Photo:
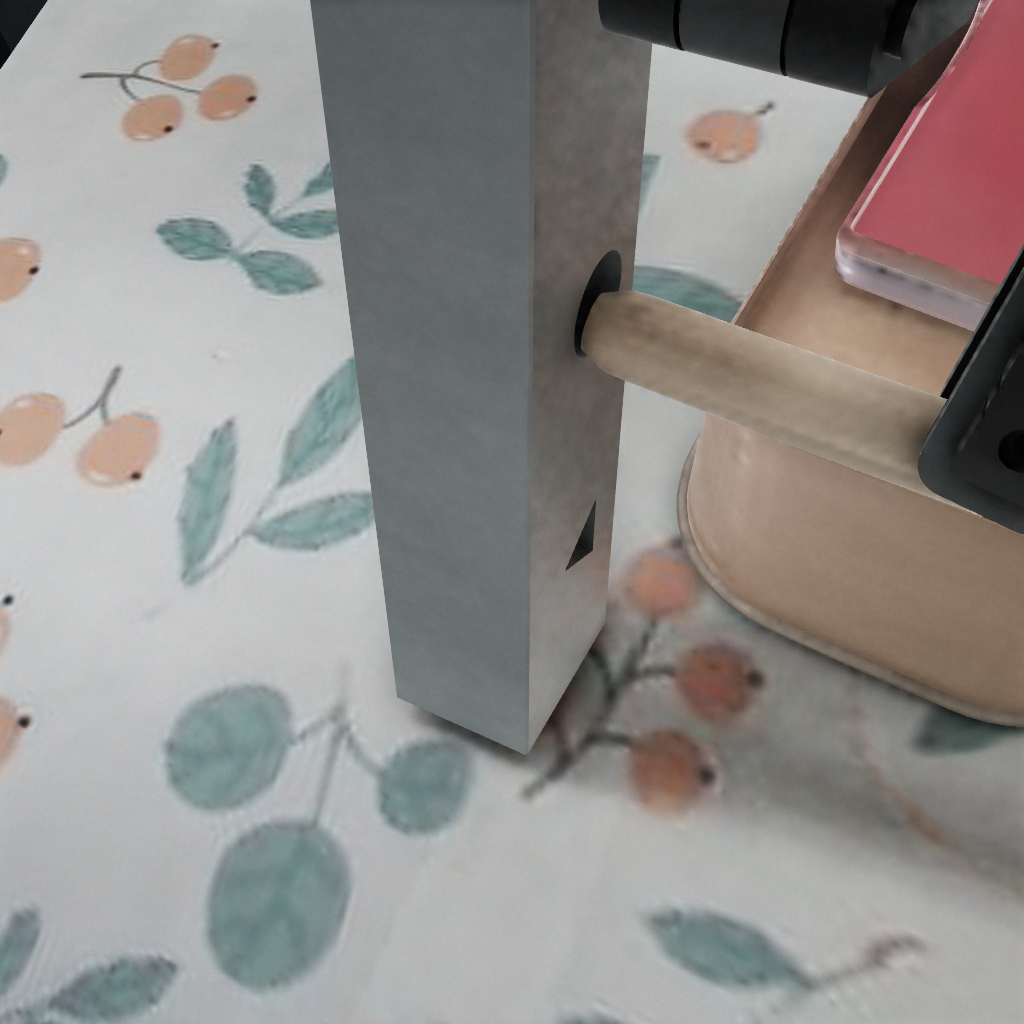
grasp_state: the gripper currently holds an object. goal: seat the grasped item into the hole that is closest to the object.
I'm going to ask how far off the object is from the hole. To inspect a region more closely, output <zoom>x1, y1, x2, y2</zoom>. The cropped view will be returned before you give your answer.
<zoom>490, 130, 890, 530</zoom>
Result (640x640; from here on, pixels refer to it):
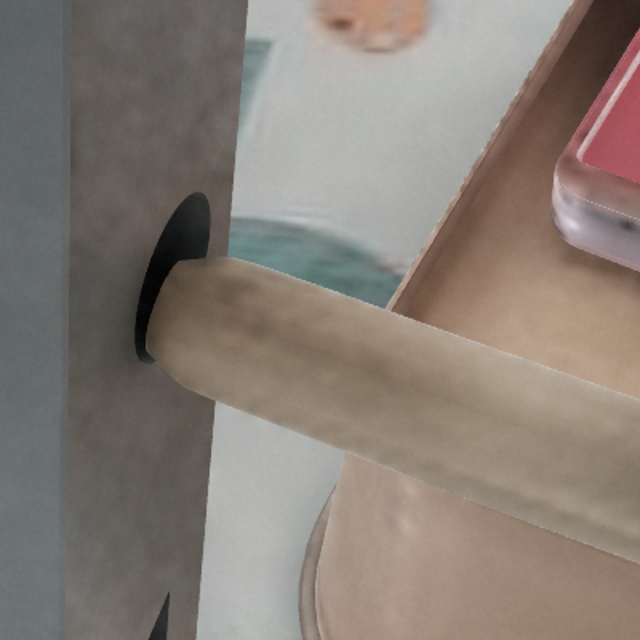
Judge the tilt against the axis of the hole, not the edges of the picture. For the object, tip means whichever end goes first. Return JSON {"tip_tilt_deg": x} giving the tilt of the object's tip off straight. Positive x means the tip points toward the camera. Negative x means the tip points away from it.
{"tip_tilt_deg": 4.6}
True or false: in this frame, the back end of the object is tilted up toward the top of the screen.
False
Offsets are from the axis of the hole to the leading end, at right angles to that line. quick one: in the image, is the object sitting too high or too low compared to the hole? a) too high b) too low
b
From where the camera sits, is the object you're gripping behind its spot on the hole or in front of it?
In front
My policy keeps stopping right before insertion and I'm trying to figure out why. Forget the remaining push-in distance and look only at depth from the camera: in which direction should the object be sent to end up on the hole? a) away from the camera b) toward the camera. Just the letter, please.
a
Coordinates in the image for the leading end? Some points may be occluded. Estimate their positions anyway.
(165, 306)
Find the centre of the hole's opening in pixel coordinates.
(173, 279)
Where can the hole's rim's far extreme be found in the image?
(198, 287)
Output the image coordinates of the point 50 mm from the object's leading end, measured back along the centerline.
(629, 475)
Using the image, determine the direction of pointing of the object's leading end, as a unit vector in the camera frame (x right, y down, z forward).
[-0.90, -0.37, 0.23]
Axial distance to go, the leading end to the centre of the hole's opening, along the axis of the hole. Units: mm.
1.2 mm
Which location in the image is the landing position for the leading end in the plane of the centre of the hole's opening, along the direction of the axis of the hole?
(154, 303)
